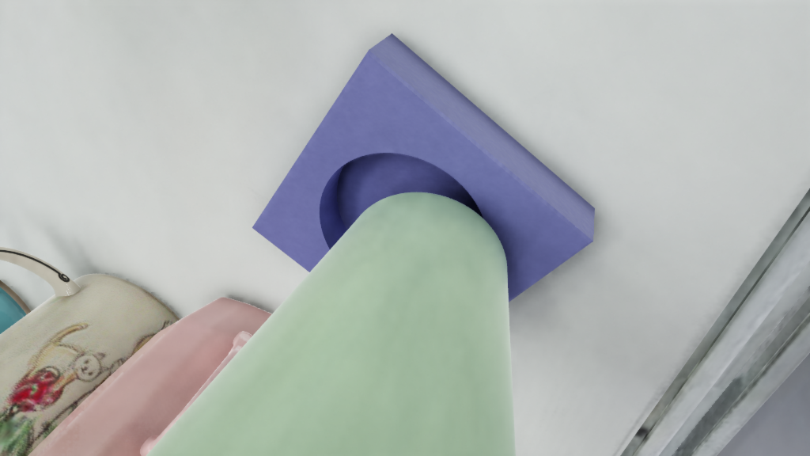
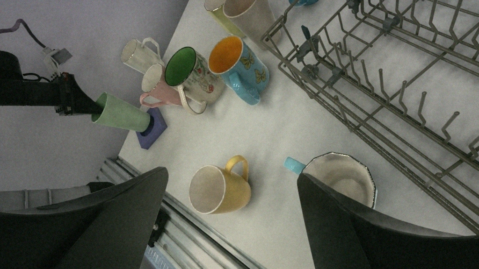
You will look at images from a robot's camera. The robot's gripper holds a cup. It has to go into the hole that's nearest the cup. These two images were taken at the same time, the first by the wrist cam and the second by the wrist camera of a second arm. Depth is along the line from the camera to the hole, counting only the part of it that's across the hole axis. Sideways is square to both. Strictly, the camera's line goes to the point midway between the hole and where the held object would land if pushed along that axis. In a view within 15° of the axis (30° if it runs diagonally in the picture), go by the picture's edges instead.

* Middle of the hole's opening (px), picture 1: (400, 234)
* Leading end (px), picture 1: (426, 259)
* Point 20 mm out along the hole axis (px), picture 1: (382, 264)
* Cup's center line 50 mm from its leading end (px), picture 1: (391, 355)
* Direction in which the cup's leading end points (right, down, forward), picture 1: [0.25, -0.53, 0.81]
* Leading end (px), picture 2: (144, 122)
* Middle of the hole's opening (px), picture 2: (146, 125)
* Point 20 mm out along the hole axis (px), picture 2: (140, 123)
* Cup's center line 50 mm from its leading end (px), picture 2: (128, 117)
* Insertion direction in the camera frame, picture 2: [0.54, 0.29, 0.79]
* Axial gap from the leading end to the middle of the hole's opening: 3.1 mm
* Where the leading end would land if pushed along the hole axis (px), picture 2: (145, 123)
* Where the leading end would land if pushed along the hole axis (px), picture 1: (428, 255)
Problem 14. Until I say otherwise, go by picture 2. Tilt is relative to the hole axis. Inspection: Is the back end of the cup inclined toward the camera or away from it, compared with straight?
The back end is inclined 4° away from the camera.
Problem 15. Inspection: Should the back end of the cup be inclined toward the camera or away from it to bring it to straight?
The back end should be inclined 4° toward the camera.
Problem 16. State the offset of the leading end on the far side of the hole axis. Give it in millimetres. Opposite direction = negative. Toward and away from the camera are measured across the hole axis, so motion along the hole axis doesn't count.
12.4
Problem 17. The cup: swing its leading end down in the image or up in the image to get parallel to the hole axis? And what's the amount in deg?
Down, 1°
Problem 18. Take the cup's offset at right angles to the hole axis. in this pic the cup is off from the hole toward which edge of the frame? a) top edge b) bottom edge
a
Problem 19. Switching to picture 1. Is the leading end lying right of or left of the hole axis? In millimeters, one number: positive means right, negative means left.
13.6
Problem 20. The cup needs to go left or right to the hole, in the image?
Left
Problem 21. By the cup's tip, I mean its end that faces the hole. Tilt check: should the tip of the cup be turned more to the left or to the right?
right
